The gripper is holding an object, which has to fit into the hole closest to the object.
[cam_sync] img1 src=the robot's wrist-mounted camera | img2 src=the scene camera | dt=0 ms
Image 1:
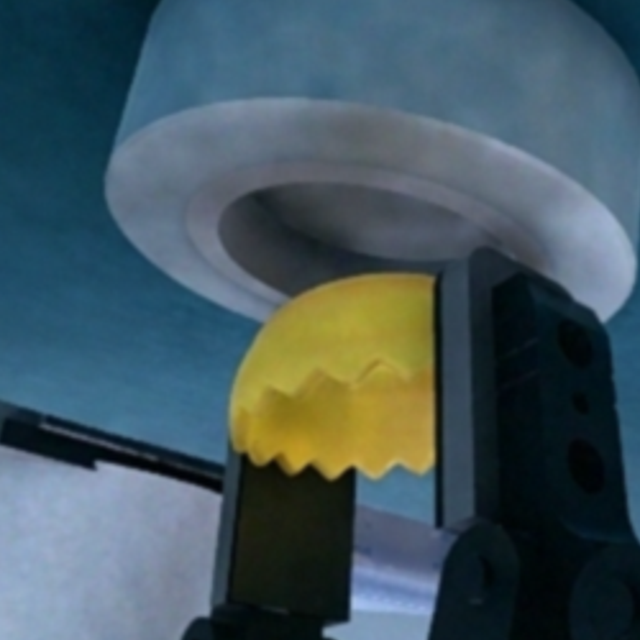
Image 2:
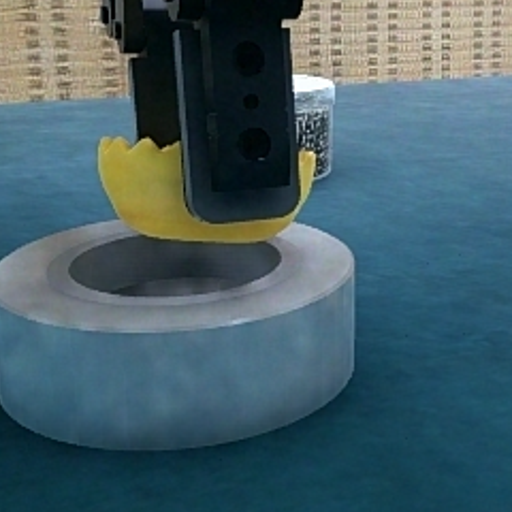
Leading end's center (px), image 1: (379, 313)
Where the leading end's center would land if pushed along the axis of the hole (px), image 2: (205, 261)
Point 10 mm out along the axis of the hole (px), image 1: (358, 323)

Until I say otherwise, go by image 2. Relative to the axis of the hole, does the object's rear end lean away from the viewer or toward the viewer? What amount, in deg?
Away, 13.5°

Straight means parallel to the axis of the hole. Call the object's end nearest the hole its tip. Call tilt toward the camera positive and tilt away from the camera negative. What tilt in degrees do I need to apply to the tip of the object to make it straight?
-13.5°
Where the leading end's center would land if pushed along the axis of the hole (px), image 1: (385, 281)
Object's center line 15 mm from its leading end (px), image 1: (387, 401)
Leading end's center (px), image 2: (204, 237)
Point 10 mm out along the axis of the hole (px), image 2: (175, 217)

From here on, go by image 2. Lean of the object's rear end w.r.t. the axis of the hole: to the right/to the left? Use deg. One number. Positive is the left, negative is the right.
-5.8

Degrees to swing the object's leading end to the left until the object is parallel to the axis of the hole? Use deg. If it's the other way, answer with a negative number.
-5.8

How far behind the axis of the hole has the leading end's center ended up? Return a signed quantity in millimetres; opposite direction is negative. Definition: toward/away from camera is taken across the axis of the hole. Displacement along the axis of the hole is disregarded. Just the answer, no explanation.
-1.8
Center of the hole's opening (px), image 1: (369, 263)
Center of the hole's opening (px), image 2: (177, 260)
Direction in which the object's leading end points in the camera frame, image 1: [-0.09, -0.92, 0.37]
